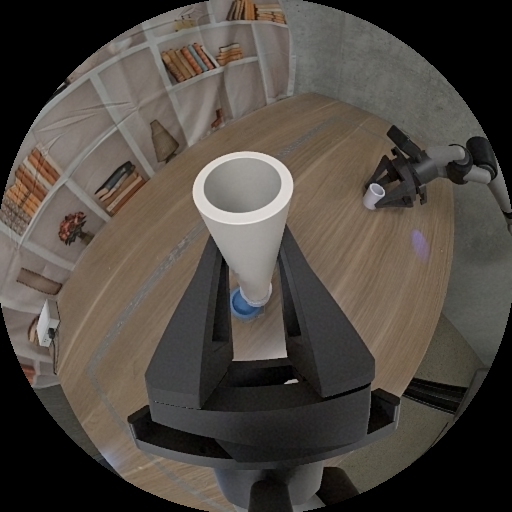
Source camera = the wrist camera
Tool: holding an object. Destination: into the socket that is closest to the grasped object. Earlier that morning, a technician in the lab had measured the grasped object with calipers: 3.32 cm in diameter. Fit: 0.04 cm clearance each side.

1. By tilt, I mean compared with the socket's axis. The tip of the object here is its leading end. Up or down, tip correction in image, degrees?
Down 2°
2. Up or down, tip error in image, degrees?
Up 2°
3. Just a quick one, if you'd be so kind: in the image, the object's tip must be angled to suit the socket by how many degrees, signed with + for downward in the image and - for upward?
+2°
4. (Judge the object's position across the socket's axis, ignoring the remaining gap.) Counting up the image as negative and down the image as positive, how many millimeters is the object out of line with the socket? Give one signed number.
-9.1 mm
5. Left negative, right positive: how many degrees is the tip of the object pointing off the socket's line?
-4°
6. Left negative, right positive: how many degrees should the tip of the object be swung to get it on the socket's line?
4°
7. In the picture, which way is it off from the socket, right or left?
right
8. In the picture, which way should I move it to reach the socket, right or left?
left
